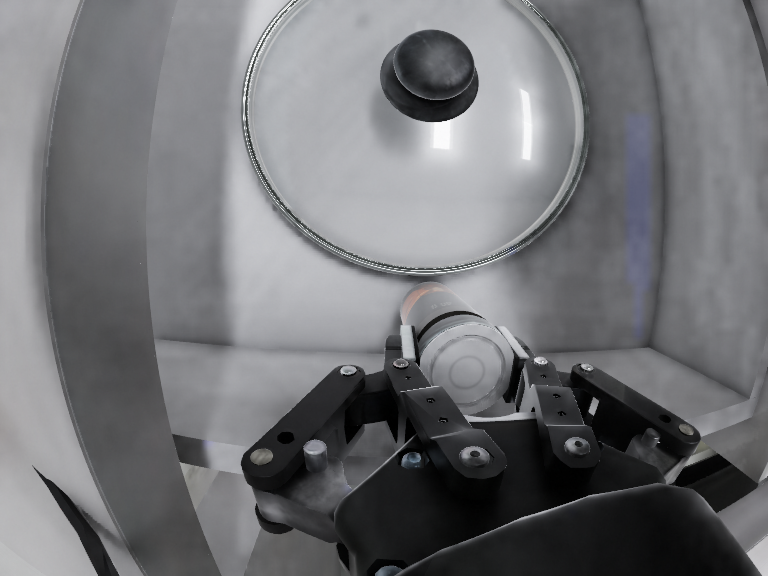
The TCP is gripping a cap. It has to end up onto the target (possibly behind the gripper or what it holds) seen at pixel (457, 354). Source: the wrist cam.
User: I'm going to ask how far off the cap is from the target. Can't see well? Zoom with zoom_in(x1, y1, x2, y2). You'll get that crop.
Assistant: zoom_in(370, 280, 530, 440)
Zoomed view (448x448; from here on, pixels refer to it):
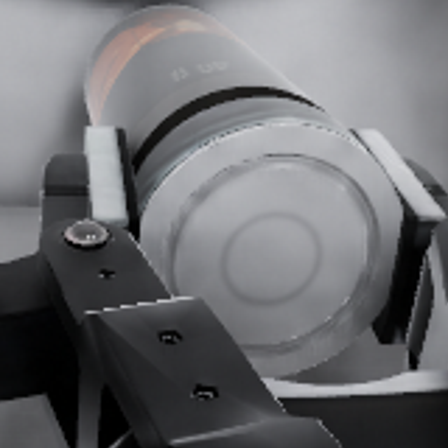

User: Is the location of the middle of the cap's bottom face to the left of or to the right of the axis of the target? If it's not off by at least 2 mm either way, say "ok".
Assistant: ok

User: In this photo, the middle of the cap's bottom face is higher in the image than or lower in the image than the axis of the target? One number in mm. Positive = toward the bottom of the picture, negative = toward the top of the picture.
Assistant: -0.3

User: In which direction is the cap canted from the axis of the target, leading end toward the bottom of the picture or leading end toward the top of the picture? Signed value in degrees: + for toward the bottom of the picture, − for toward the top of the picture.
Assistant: -3
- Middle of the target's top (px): (244, 208)
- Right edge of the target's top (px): (363, 203)
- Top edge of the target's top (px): (251, 85)
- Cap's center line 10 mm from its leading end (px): (267, 251)
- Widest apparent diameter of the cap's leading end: 263 px
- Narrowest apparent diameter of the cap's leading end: 230 px
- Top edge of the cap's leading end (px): (262, 96)
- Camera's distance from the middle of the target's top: 16.0 cm
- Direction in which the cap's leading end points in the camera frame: [-0.01, -0.22, 0.98]
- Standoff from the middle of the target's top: 7.5 mm
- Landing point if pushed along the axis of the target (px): (243, 206)
